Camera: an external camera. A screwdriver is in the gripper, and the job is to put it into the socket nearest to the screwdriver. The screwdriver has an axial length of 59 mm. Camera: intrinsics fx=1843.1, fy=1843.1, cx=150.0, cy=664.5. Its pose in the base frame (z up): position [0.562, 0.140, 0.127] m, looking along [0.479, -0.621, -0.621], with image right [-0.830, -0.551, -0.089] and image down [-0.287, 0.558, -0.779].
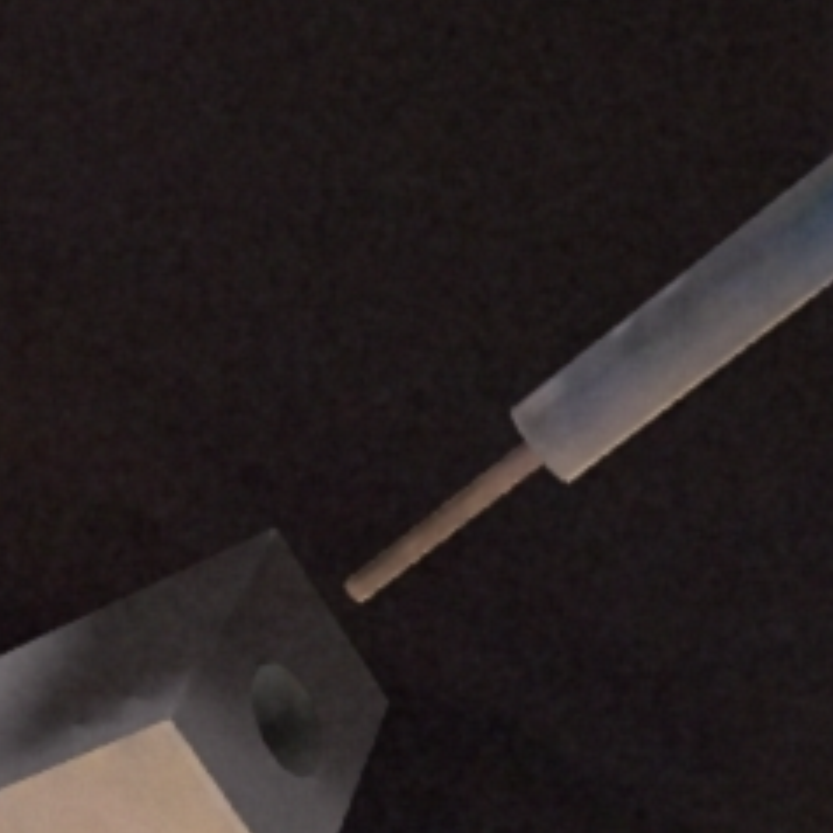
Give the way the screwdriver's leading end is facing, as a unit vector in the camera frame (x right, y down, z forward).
[-0.72, 0.57, 0.40]

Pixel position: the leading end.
(353, 591)

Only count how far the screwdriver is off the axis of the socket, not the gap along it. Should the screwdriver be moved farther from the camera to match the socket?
Yes

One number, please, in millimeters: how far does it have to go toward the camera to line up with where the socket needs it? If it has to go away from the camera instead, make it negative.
-4 mm

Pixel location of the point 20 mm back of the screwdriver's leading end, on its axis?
(618, 386)

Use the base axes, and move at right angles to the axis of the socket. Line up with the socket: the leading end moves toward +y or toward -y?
-y

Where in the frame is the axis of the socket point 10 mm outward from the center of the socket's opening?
(417, 668)

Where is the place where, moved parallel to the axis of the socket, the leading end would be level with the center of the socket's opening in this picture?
(227, 646)

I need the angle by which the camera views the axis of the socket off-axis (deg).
62

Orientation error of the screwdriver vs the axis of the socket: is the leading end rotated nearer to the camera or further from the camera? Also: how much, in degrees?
7° nearer

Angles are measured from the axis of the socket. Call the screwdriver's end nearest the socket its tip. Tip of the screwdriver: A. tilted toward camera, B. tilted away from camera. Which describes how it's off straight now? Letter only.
A

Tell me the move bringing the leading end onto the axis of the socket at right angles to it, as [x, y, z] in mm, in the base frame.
[-3.4, -1.5, -6.0]

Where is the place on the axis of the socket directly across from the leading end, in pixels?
(413, 669)

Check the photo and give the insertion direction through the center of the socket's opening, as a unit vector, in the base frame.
[0.80, 0.30, -0.52]

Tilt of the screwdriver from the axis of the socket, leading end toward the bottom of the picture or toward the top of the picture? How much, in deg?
14° down

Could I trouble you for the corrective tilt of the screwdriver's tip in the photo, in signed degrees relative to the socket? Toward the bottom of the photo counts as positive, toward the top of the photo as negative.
-14°

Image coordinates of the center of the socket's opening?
(288, 720)

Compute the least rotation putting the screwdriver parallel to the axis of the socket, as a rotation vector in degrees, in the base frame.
[-3, -10, -11]

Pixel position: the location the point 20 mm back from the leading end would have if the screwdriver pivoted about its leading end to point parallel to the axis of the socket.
(652, 461)

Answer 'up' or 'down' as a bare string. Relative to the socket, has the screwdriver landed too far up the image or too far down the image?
up

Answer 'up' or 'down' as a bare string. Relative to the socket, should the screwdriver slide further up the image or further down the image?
down

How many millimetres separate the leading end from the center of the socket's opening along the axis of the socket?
10 mm
